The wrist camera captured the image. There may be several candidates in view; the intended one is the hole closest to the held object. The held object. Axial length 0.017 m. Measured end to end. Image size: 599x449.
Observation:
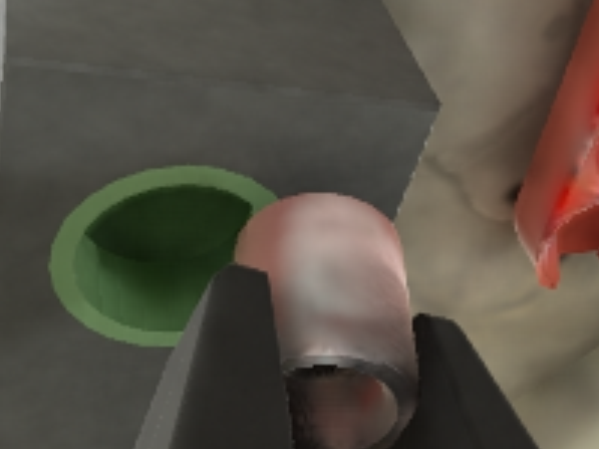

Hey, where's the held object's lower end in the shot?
(317, 256)
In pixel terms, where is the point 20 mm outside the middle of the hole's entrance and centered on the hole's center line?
(207, 438)
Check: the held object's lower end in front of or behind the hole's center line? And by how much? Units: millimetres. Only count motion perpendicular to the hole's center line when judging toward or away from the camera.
In front, 3 mm
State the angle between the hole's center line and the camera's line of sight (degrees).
42.3°
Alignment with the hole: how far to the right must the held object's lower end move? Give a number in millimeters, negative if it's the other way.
-12
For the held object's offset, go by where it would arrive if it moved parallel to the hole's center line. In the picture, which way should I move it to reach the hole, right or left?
left
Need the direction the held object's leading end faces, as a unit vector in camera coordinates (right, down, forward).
[0.01, -0.65, 0.76]
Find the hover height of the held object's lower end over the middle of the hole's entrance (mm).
7 mm
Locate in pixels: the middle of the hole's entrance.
(176, 262)
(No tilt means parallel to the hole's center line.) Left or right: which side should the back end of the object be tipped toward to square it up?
Right
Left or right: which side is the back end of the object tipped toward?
Left
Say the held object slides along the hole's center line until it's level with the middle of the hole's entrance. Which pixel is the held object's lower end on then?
(300, 206)
